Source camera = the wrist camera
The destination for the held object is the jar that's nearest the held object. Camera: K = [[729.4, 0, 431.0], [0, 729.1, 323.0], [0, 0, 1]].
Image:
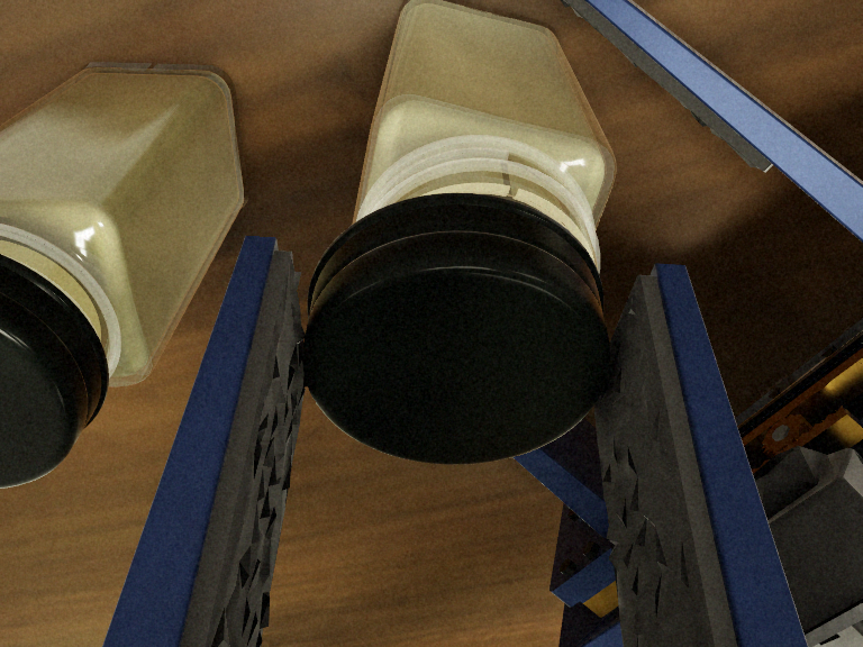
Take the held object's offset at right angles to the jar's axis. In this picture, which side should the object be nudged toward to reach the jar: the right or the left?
It should be nudged toward the right.
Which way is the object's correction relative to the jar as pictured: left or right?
Right
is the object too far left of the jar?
yes
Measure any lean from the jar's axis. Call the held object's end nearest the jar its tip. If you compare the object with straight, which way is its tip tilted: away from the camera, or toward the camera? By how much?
Toward the camera, 10 degrees
